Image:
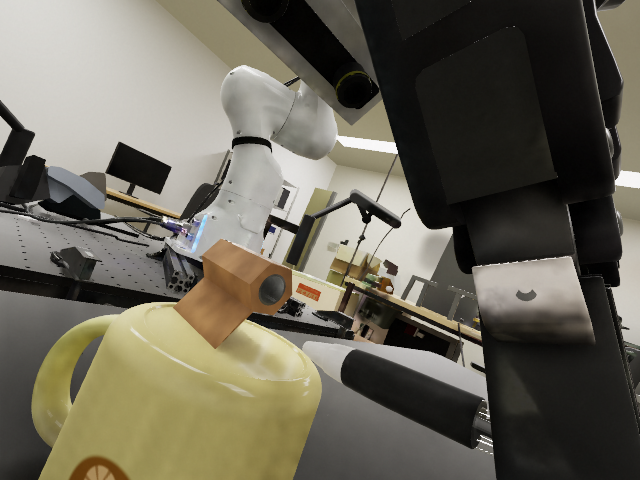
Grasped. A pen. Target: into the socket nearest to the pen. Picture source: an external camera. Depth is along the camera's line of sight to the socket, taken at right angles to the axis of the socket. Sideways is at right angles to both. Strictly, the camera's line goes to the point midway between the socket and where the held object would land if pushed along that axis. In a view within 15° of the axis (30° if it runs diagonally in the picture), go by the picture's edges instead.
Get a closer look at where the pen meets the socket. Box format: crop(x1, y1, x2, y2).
crop(160, 130, 430, 400)
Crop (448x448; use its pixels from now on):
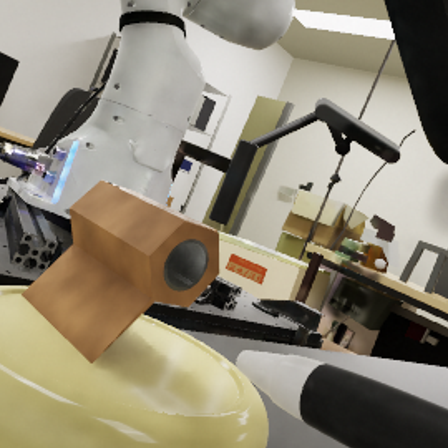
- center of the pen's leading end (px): (242, 360)
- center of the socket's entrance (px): (186, 265)
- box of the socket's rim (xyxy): [167, 243, 205, 287]
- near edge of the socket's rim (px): (172, 255)
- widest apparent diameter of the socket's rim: 48 px
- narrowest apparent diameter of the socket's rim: 35 px
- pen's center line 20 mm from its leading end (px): (325, 396)
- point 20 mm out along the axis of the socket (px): (241, 297)
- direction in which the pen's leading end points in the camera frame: [-0.73, -0.09, 0.68]
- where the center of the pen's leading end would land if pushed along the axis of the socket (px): (159, 301)
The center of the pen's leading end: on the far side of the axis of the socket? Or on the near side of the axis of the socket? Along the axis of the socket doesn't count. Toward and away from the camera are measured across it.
near side
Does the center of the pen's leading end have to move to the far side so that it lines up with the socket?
yes
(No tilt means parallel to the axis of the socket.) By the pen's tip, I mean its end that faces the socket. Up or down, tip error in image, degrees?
Down 8°
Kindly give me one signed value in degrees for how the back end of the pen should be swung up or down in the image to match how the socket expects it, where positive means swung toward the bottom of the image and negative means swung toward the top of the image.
+8°
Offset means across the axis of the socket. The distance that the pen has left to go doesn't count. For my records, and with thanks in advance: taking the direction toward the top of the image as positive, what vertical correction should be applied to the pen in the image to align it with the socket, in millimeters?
+10 mm
